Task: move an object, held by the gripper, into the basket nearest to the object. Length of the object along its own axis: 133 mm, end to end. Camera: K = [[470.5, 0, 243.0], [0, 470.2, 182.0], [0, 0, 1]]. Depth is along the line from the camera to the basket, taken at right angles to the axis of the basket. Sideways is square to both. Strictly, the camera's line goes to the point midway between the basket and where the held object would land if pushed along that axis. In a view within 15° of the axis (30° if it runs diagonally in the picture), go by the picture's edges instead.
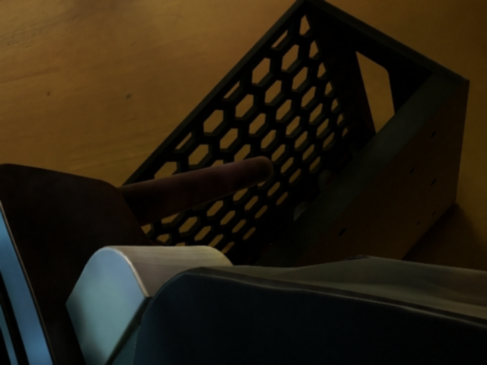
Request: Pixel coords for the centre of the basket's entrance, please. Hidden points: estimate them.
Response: x=253, y=150
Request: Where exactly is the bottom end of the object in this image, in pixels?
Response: x=263, y=168
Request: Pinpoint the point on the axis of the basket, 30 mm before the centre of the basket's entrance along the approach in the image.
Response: x=222, y=113
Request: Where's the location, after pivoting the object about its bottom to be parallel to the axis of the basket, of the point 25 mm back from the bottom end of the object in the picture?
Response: x=239, y=139
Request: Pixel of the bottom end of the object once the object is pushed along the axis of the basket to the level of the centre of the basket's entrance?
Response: x=265, y=170
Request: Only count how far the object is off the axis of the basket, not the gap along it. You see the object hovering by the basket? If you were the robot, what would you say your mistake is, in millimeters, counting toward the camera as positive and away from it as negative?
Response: +10.2 mm
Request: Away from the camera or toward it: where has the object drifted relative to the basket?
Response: Toward it
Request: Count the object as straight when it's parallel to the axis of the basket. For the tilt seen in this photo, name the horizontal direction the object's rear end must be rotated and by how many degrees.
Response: Right, 18.7°
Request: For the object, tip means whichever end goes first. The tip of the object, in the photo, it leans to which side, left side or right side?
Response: right
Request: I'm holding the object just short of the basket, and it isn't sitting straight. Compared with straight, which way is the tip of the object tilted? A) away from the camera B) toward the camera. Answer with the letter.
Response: A
